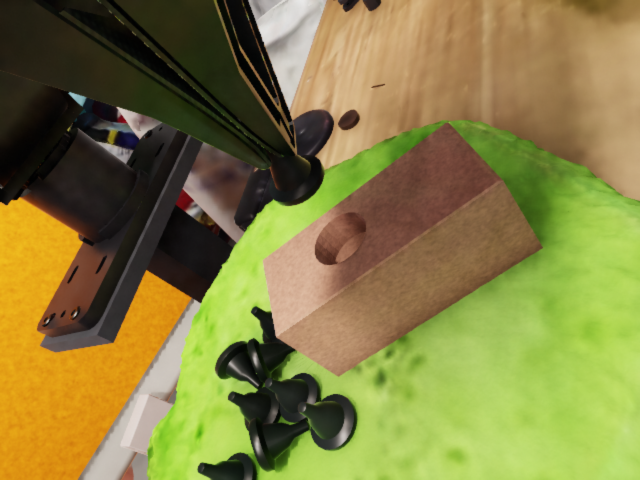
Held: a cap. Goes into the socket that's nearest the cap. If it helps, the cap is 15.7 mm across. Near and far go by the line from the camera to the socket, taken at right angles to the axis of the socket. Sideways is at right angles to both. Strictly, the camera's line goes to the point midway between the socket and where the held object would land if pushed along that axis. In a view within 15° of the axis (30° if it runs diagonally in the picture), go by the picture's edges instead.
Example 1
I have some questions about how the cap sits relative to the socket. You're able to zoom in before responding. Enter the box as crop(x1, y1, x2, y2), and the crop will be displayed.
crop(230, 140, 420, 330)
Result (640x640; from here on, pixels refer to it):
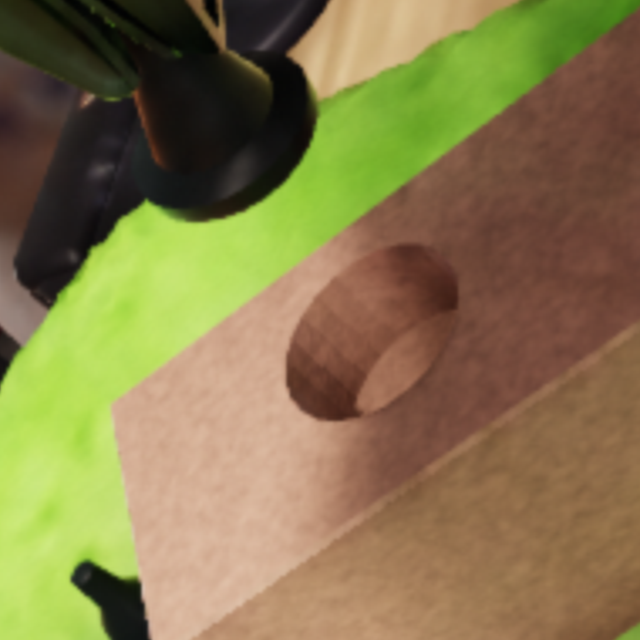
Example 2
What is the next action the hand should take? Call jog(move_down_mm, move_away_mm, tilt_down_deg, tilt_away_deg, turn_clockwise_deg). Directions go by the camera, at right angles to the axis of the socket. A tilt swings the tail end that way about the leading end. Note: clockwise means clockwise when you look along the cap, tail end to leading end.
jog(3.1, -1.9, 6, 7, 0)
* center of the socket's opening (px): (369, 330)
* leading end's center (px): (235, 149)
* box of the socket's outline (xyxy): [285, 244, 458, 421]
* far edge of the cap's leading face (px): (193, 108)
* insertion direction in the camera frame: [0.59, 0.54, 0.60]
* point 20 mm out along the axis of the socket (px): (223, 192)
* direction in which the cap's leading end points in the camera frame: [0.47, 0.55, 0.69]
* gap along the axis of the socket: 20.7 mm
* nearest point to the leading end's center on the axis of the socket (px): (217, 186)
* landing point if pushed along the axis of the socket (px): (384, 294)
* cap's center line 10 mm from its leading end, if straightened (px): (153, 68)
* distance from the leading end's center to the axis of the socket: 3.6 mm
